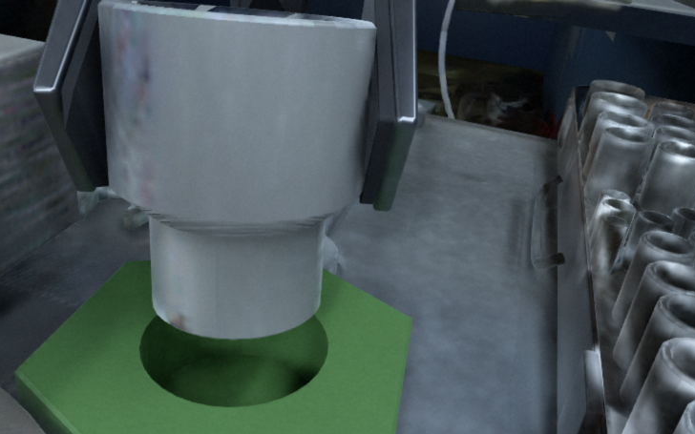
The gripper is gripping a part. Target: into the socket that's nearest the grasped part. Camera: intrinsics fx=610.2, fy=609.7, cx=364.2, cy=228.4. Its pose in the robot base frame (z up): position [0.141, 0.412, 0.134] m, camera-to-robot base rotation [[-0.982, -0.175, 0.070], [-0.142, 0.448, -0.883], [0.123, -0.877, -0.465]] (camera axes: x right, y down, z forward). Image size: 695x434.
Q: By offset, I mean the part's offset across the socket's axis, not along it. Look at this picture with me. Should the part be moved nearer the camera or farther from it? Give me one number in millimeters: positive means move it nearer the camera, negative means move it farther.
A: +5 mm

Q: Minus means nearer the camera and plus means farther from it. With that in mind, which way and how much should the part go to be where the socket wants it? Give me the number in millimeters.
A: -5 mm

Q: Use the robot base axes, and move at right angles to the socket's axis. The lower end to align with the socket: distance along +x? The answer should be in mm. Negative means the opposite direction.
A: -1

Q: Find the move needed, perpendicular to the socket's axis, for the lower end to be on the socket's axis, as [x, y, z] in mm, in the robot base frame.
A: [-1.3, 4.5, 0.0]

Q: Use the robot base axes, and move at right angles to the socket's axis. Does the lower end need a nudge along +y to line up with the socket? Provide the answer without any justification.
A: Yes

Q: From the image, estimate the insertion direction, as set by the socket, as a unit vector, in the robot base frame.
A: [0.00, 0.00, -1.00]

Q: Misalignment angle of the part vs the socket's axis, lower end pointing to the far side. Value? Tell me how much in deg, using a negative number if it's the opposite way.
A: -8

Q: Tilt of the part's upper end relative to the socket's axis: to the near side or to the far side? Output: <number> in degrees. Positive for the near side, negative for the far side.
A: -8

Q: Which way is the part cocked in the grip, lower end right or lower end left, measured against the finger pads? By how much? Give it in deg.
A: 1° right

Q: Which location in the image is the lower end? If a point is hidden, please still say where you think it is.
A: x=238, y=299

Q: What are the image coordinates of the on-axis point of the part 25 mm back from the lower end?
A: x=240, y=198

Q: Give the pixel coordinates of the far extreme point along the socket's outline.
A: x=238, y=288

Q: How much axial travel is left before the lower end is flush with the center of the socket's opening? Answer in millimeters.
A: 8 mm

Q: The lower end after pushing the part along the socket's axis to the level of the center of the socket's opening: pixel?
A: x=237, y=327

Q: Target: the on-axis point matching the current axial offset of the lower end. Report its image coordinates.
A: x=237, y=311

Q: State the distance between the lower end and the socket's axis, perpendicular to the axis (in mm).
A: 5
